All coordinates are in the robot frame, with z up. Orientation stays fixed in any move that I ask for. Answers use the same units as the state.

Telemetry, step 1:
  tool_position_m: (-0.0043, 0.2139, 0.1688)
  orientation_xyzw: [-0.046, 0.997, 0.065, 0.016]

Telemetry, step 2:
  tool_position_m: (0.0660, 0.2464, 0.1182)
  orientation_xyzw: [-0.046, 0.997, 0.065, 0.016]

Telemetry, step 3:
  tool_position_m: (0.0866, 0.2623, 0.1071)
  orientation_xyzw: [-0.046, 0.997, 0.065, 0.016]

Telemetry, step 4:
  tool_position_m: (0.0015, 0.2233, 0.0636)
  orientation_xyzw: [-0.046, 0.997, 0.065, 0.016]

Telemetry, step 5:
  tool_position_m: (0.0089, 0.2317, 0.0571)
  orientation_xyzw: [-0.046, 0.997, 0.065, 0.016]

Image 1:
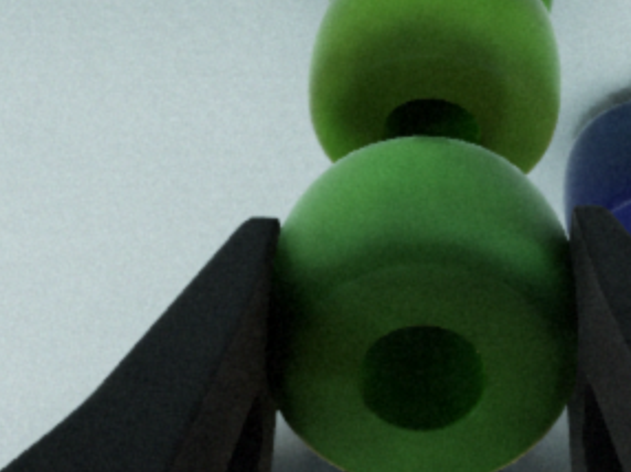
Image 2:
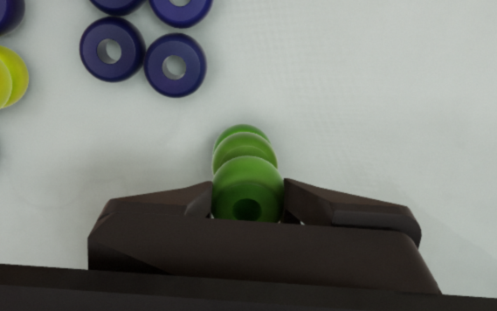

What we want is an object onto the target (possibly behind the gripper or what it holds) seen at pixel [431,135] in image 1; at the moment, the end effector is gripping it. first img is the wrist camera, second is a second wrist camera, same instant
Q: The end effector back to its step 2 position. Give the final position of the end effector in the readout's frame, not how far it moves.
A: (0.0660, 0.2464, 0.1182)
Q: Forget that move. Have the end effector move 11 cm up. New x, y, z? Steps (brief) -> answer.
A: Now at (0.0089, 0.2317, 0.0571)
Move by (0.0000, 0.0000, 0.1100)
x: 0.0089 + 0.0000 = 0.0089
y: 0.2317 + 0.0000 = 0.2317
z: 0.0571 + 0.1100 = 0.1671
Answer: (0.0089, 0.2317, 0.1671)
